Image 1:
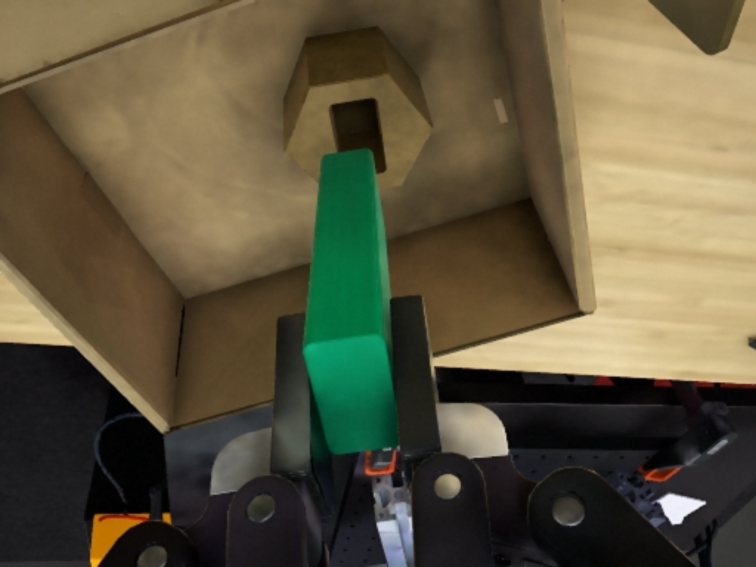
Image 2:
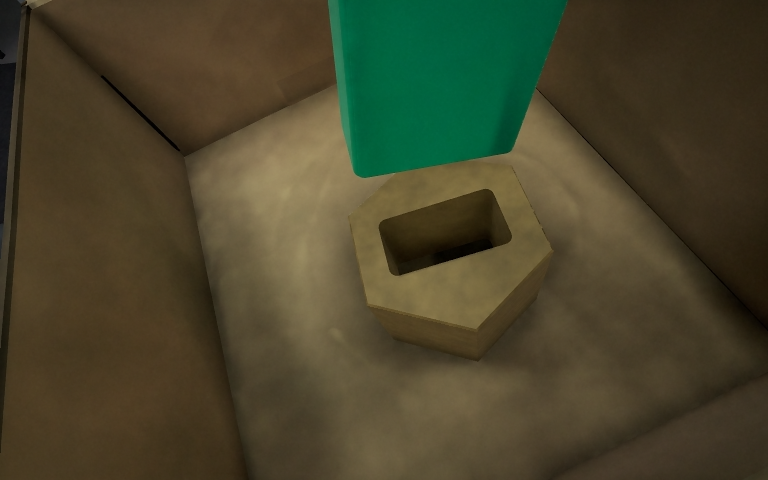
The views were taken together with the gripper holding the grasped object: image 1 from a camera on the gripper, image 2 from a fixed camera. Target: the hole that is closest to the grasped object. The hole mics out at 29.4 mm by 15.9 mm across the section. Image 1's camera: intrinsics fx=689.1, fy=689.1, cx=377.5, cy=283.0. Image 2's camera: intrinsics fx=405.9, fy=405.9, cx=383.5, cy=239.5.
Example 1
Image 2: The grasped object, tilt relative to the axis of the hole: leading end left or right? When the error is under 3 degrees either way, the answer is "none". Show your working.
Leading end at (425,136)
20 mm back along its center line: (438,27)
If it were straight, that would be at (408,38)
The difference has a component of 32.0 px right
At about 7.36 px/mm, that's 32.0 / 7.36 = 4.3 mm
Its back end leans asin(4.3 / 20) = 12° that way, so its leading end points left
Answer: left
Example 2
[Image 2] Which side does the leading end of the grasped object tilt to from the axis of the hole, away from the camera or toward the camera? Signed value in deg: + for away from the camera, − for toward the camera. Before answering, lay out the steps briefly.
If it were straight, the grasped object would be seen about 42° from end-on
It's seen about 47° from end-on
Its back end leans 47 - 42 = 5° away from the camera, so its leading end points toward the camera
Answer: -5
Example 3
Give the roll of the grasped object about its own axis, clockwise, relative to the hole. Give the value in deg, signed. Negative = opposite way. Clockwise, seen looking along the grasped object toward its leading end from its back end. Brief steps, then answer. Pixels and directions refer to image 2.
Across its leading end, its midline runs from (347,148) to (500,123)
Matched to the hole, that would run from (347,148) to (500,124)
So it's rolled about 1° counterclockwise
Answer: -1
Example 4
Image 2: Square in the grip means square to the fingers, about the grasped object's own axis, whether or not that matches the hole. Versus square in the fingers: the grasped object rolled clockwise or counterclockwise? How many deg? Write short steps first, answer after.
Across its leading end, its midline runs from (347,148) to (500,123)
Square in the fingers, that would run from (347,149) to (500,123)
So it's rolled about 0°
Answer: 0 degrees
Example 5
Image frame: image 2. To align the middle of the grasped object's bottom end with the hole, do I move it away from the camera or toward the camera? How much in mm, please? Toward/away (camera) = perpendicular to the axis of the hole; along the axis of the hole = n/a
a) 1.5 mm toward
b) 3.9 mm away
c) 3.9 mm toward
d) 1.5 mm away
c
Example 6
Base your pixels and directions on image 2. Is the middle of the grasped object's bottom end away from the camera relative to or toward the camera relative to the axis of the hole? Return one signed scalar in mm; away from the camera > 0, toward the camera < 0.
3.9
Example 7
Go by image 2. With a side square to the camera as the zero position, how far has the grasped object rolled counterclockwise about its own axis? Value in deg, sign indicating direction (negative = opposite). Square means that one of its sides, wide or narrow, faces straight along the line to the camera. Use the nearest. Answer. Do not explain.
21
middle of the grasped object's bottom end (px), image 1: (353,195)
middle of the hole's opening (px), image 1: (358,140)
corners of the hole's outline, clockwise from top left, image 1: (327,104), (377,97), (387,172), (341,179)
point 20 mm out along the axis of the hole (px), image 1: (364,176)
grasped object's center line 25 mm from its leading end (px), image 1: (354,235)
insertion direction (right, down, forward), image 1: [-0.10, -0.71, 0.70]
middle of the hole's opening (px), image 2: (442,231)
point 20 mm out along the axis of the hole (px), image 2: (433,183)
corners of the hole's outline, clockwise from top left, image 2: (376,221), (490,186), (514,241), (391,278)
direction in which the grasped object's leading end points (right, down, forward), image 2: [0.00, 0.54, 0.84]
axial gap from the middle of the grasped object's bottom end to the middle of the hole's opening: 29.4 mm
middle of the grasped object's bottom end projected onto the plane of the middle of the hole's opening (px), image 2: (440,217)
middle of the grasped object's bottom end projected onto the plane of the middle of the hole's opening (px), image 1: (346,140)
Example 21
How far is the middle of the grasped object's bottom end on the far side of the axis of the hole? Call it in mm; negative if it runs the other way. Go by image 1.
-0.5
